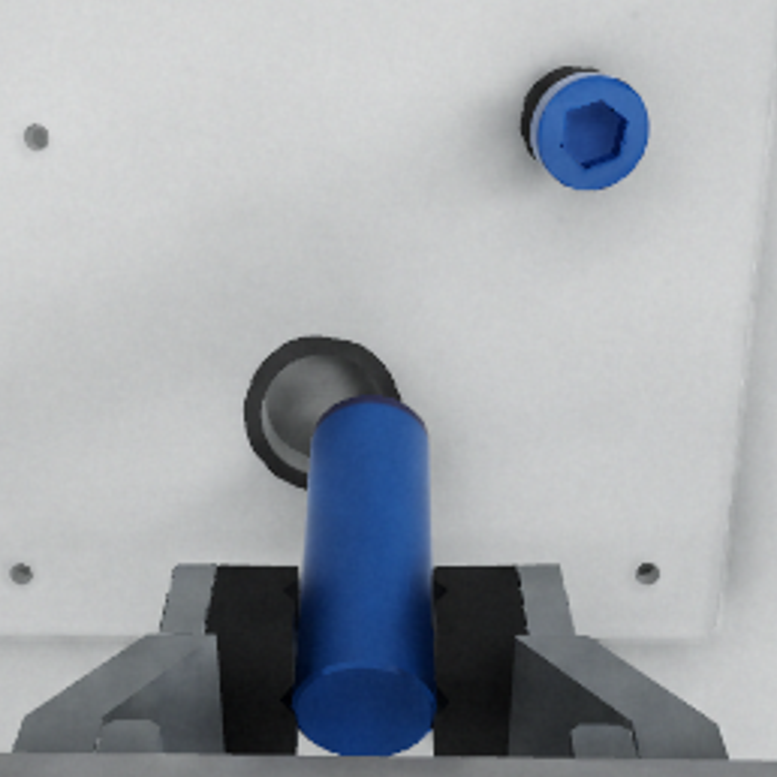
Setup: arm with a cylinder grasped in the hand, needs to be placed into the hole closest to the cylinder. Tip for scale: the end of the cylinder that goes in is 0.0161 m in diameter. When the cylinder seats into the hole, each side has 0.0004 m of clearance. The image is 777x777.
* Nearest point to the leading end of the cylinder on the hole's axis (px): (322, 422)
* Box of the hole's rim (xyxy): [261, 354, 385, 475]
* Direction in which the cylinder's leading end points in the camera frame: [0.08, -0.68, 0.73]
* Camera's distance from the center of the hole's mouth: 19.8 cm
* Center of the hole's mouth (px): (323, 415)
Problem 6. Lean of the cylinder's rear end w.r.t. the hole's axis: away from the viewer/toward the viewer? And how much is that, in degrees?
20° away
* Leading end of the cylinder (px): (370, 441)
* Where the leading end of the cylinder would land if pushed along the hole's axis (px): (370, 434)
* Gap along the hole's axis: 3.5 mm
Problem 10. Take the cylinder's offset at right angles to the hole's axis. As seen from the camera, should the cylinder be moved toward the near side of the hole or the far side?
near
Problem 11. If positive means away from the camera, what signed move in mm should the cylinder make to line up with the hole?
-2.2 mm
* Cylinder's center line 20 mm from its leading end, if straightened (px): (369, 487)
